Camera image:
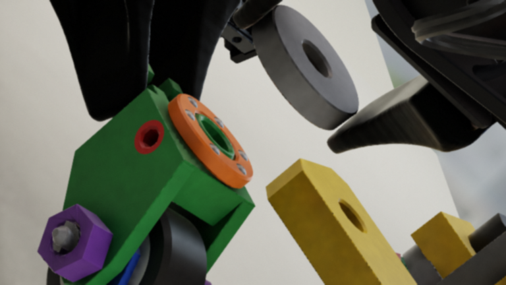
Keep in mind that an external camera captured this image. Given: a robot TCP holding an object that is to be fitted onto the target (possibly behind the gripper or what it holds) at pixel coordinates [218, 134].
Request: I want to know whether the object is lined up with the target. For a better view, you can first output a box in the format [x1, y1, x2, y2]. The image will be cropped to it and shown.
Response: [140, 0, 420, 280]
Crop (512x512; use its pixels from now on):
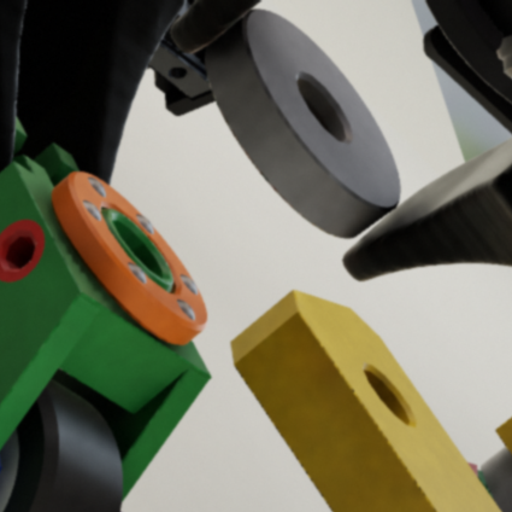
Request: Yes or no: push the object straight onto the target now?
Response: No. Swing the object's back end 3.6 degrees up in the image and 7.9 degrees farther from the camera, pivoting on its leading end. Shift the object 1.6 mm up in the image and 1.4 mm farther from the camera. Then guide it straight on.
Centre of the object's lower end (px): (282, 138)
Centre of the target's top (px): (144, 245)
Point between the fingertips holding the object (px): (298, 124)
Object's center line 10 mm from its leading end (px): (322, 109)
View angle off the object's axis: 71.5 degrees
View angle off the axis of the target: 76.5 degrees
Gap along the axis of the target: 34.7 mm
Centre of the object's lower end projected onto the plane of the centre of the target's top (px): (149, 252)
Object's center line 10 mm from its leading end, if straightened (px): (321, 105)
